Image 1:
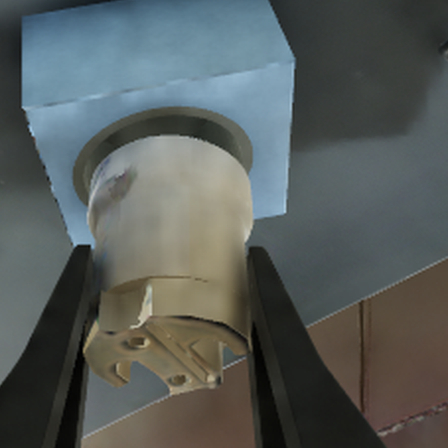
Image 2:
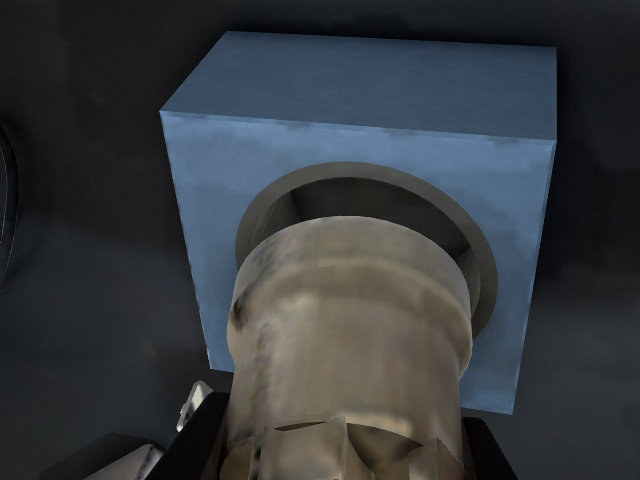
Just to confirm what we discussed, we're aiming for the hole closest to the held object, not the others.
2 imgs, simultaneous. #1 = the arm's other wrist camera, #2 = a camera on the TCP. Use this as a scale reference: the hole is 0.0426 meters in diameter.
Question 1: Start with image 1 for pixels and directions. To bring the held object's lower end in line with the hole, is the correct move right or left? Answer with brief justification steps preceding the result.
Leading end at (170, 190), hole at (164, 171)
Gap along the axis ≈ 6.6 mm
Pushed straight in, it lands at (166, 170)
Its miss has a component of 2.4 px right
Scale that way ≈ 3.82 px/mm
Offset = 2.4 / 3.82 = 0.6 mm
=> Left

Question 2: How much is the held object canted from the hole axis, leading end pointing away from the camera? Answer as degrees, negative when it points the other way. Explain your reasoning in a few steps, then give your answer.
If it were straight, the held object would be seen about 54° from end-on
It's seen about 50° from end-on
Its tail end leans 54 - 50 = 4° towards the camera, so its leading end points away from the camera
=> +4

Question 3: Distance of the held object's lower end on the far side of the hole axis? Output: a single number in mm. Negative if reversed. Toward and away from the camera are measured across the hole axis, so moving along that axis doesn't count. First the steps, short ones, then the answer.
Image 1: leading end at (170, 190), hole at (164, 171)
Image 2: leading end at (351, 302), hole at (361, 277)
Let g be the gap along the axis, d the offset away from image 1's camera, and s the offset to the right in image 1
s ≈ 0.6 mm
In image 1 it looks 5.0 mm out along the axis: 0.79 g + 0.62 d = 5.0
In image 2 it looks 4.7 mm out along the axis: 0.67 g - 0.72 d + 0.19 s = 4.7
Solving: g = 6.5 mm, d = -0.3 mm
=> -0.3
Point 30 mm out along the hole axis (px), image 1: (183, 273)
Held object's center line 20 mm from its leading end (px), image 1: (170, 257)
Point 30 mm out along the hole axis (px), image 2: (323, 405)
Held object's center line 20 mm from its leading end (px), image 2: (344, 396)
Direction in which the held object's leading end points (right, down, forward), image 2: [0.08, -0.67, 0.74]
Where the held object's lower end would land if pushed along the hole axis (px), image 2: (358, 278)
